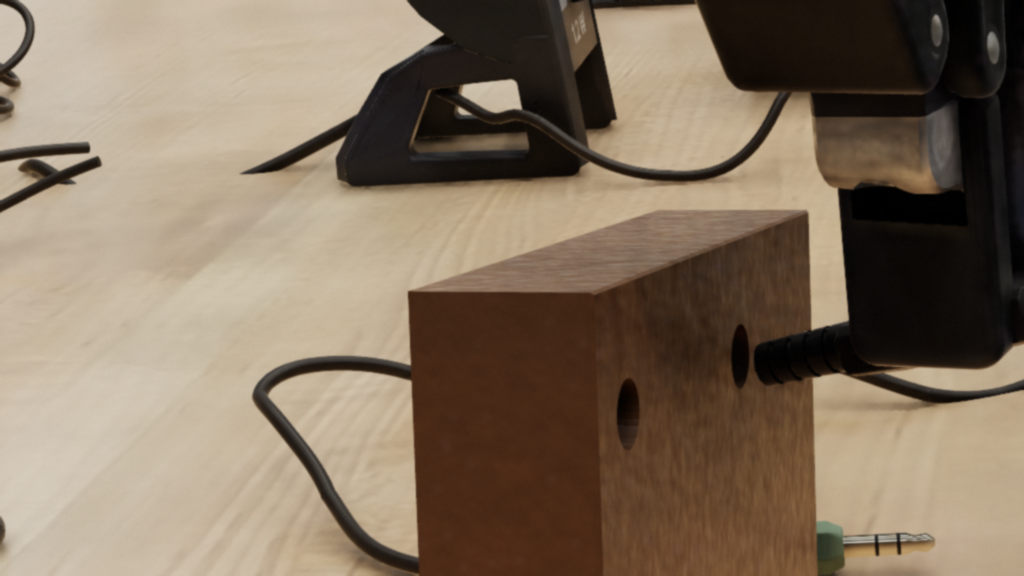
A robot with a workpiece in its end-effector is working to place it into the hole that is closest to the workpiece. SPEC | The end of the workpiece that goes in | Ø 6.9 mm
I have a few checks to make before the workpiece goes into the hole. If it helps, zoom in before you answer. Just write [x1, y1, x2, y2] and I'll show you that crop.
[720, 270, 940, 490]
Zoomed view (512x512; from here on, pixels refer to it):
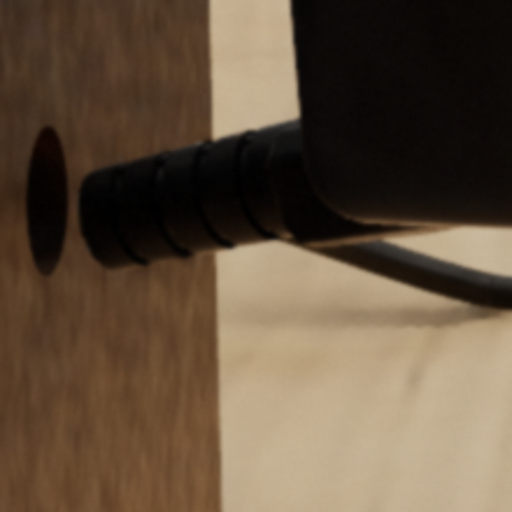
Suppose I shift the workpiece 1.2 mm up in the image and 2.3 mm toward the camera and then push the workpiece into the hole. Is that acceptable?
Not yet. Tilt the workpiece's rear end 12.0 deg down in the image and 14.3 deg away from the camera, pivoting on its leading end. Then make that move, and guide it straight in.
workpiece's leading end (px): (100,221)
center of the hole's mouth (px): (47,201)
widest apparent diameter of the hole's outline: 150 px
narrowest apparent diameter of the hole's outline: 42 px
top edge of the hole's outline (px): (48,125)
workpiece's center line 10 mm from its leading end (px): (241,189)
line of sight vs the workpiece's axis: 60.9 deg
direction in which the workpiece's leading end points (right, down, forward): [-0.81, 0.21, 0.55]
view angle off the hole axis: 74.1 deg
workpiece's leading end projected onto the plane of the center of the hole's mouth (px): (57,221)
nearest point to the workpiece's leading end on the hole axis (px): (90,202)
